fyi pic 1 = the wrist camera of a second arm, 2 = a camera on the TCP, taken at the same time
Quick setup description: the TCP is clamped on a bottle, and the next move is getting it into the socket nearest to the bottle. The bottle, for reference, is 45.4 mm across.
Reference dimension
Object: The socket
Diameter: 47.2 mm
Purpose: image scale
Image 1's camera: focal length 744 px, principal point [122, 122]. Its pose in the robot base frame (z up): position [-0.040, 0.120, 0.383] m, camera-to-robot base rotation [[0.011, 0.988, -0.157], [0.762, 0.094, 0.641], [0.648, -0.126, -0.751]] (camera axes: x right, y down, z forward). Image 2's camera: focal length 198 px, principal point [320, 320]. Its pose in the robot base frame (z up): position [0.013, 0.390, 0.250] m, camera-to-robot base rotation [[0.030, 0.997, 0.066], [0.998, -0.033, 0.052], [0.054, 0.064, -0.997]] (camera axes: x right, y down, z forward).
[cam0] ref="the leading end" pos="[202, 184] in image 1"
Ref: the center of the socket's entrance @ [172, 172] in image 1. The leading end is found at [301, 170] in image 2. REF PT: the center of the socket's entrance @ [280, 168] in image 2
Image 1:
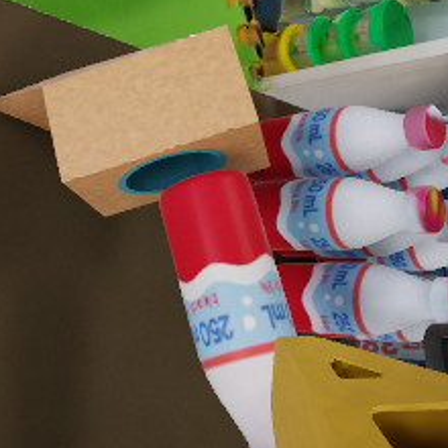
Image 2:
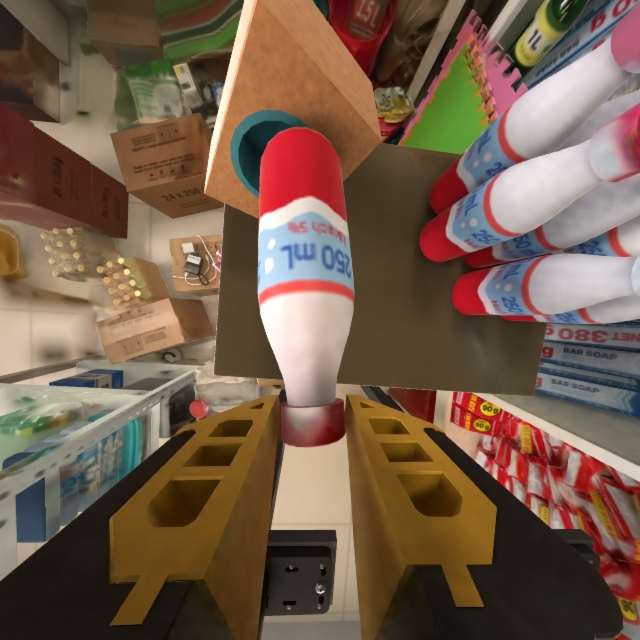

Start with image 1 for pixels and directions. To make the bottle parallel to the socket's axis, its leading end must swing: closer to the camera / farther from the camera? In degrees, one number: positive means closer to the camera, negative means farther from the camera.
-1
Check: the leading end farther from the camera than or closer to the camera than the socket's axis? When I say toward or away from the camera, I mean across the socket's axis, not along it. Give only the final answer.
Farther
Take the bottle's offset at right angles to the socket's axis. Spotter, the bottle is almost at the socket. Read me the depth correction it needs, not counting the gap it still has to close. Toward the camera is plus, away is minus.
+6.4 mm
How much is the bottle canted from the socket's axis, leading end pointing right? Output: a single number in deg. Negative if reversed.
0
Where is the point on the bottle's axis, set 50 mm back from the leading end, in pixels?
[230, 283]
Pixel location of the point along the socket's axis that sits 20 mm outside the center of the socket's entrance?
[182, 211]
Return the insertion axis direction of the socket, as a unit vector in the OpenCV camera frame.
[-0.22, -0.89, 0.40]
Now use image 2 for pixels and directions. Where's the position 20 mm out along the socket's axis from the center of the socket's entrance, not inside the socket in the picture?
[279, 194]
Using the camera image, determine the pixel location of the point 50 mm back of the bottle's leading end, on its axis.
[304, 245]
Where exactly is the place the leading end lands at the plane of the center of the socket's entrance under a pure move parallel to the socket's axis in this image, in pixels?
[301, 160]
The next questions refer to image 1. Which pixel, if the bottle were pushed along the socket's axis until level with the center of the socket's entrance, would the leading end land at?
[197, 170]
